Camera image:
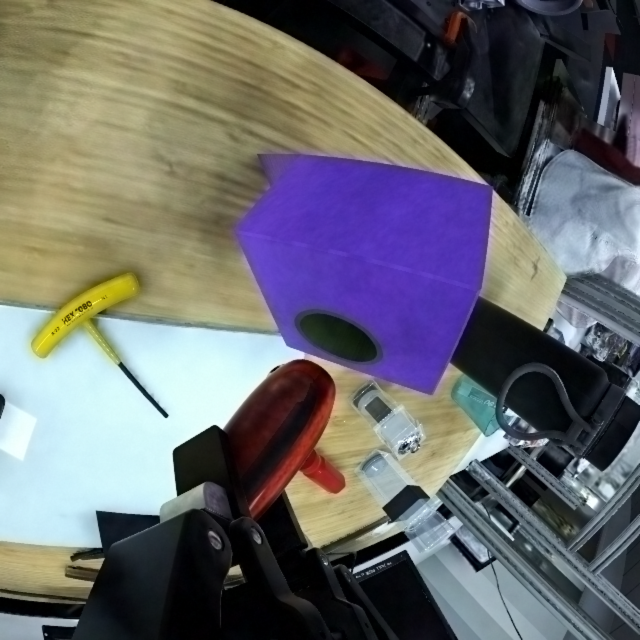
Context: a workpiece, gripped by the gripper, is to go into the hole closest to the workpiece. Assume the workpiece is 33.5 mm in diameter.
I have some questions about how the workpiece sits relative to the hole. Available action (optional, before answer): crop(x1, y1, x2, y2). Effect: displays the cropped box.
crop(70, 200, 370, 500)
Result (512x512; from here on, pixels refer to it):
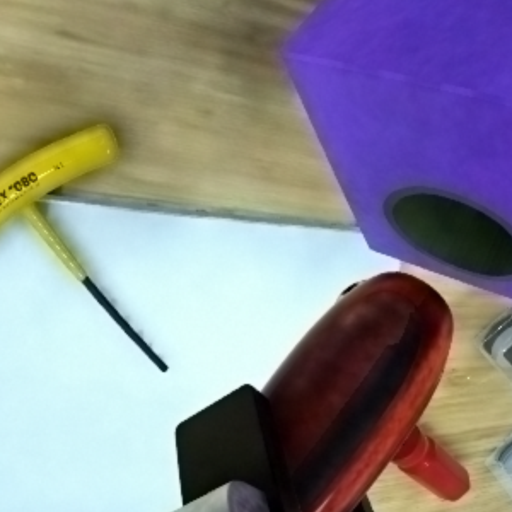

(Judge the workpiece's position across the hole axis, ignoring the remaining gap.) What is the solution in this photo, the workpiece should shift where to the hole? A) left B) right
B

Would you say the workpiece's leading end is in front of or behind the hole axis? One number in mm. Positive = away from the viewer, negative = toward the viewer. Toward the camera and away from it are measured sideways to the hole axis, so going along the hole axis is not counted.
+6.2

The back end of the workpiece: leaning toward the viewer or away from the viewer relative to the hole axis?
toward

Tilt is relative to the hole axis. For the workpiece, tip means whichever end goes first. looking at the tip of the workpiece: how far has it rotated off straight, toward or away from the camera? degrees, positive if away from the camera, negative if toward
+6°

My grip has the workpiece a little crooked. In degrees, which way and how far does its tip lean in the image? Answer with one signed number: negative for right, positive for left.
-9°
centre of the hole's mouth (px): (456, 237)
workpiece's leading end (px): (422, 290)
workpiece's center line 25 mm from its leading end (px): (366, 369)
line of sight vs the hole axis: 65°
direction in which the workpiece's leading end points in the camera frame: [0.53, -0.67, 0.52]
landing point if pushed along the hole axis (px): (445, 243)
